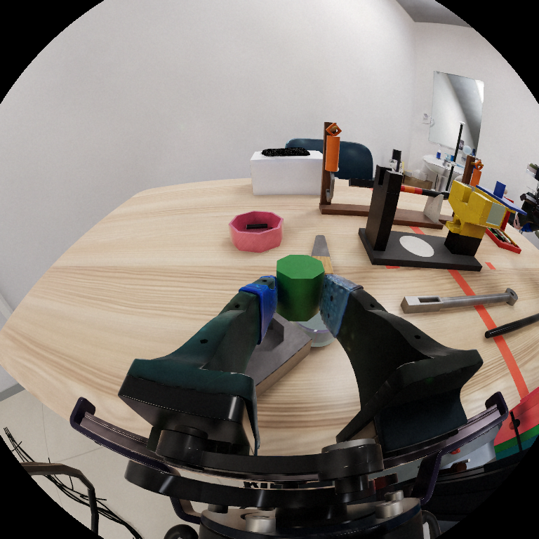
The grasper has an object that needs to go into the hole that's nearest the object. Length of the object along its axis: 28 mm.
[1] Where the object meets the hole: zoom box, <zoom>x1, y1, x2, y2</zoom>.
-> <zoom>210, 190, 380, 360</zoom>
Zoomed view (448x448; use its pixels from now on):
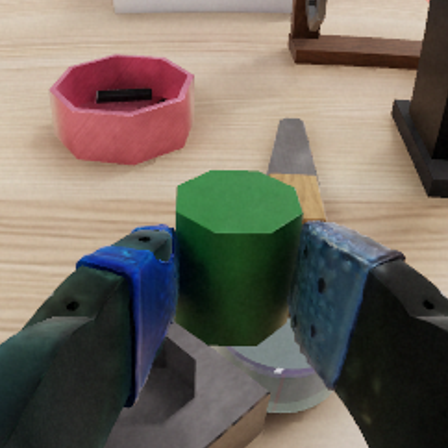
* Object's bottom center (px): (230, 308)
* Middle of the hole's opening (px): (139, 376)
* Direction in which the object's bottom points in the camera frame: [0.01, 0.85, 0.52]
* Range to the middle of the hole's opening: 15.2 cm
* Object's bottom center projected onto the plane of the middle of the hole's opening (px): (222, 385)
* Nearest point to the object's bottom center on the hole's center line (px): (133, 300)

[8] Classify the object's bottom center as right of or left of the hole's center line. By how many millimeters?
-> Right, 21 mm

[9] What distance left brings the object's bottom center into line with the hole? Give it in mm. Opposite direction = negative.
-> 21

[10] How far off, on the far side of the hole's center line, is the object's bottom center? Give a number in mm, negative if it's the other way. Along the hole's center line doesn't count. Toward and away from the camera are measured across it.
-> -3

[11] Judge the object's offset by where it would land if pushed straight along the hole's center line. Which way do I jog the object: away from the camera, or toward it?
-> away

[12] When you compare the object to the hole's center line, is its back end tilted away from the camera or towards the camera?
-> Away

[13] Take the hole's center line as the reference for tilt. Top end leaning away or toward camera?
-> away
